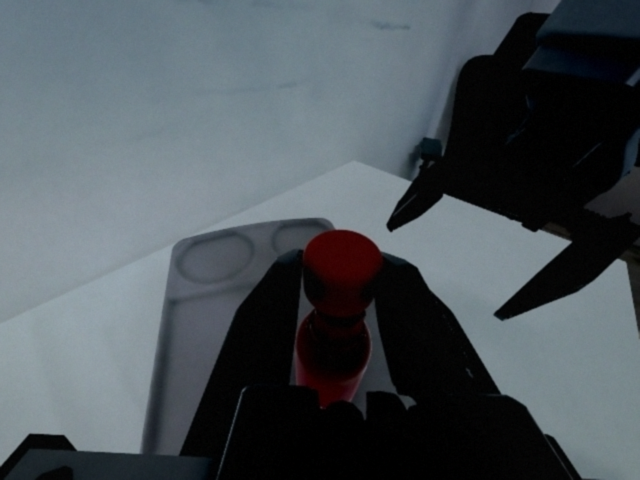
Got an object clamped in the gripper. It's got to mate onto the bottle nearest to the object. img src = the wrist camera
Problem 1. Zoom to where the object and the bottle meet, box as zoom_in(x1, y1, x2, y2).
zoom_in(250, 240, 380, 370)
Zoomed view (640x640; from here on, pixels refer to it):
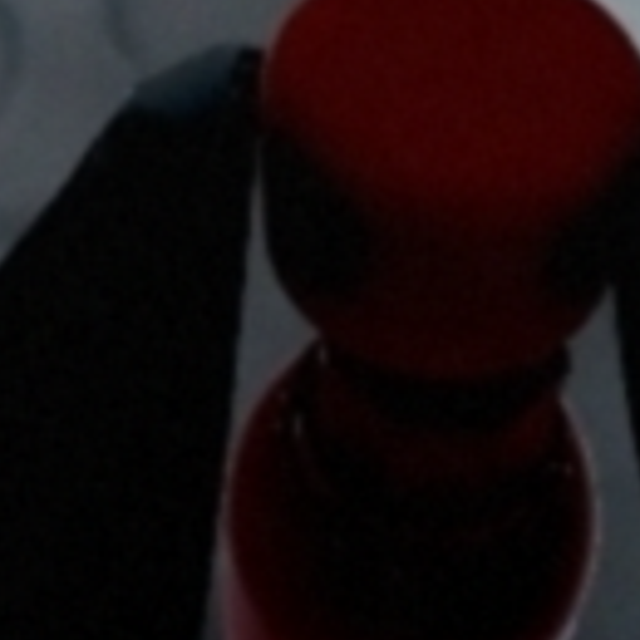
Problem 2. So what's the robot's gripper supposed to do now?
Shift the object 0.2 cm right and 0.2 cm farther from the camera. Then push it straight on.
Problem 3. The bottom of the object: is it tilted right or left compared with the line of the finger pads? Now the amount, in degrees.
left, 1°
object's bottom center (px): (437, 224)
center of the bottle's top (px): (446, 316)
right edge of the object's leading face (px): (613, 258)
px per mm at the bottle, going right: 10.4
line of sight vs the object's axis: 38°
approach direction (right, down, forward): [-0.06, 0.76, 0.65]
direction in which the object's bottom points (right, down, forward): [-0.04, 0.75, 0.66]
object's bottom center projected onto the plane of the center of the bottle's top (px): (420, 329)
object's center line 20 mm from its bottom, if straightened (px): (466, 59)
